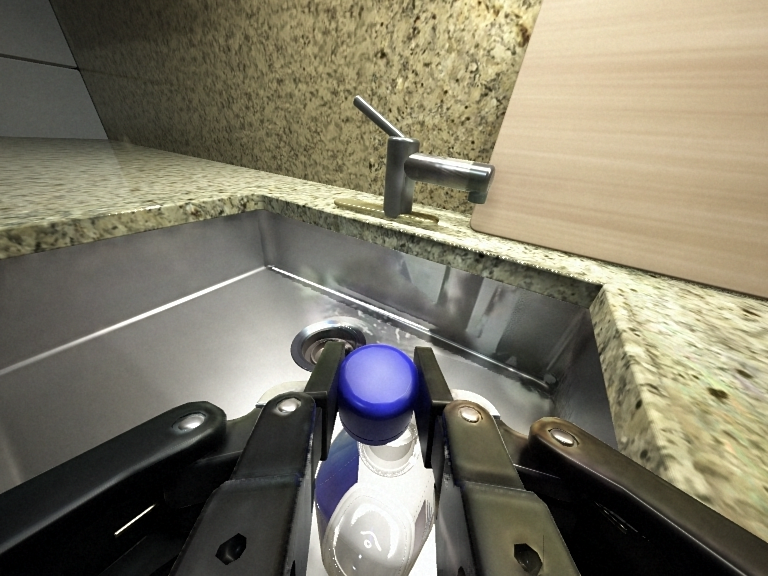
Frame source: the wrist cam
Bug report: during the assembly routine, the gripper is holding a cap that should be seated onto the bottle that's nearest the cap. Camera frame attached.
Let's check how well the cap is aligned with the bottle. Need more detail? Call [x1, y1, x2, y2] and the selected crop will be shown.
[290, 310, 440, 460]
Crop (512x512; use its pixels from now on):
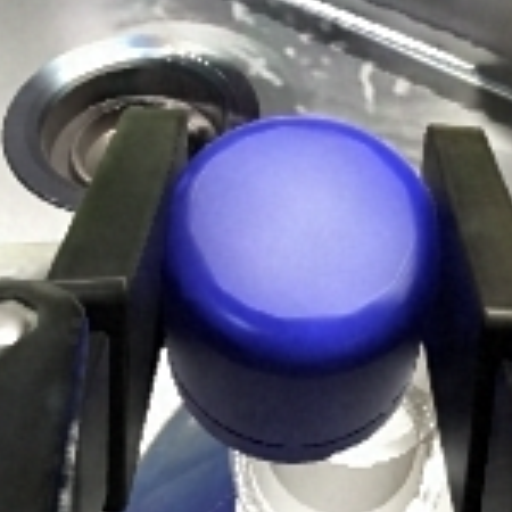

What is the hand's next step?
Tilt the cap's rear end 4.4° further from the camera, pivoting on its bottom. Shift the cap 7.9 mm to the right and 4.6 mm further from the camera. Then guide it straight on.
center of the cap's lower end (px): (292, 326)
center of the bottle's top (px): (352, 360)
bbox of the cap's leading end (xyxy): [164, 218, 418, 464]
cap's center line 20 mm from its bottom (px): (301, 225)
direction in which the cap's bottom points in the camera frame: [-0.07, 0.81, 0.58]
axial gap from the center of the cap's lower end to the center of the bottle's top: 11.9 mm
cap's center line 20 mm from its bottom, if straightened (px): (303, 213)
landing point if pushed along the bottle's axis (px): (286, 383)
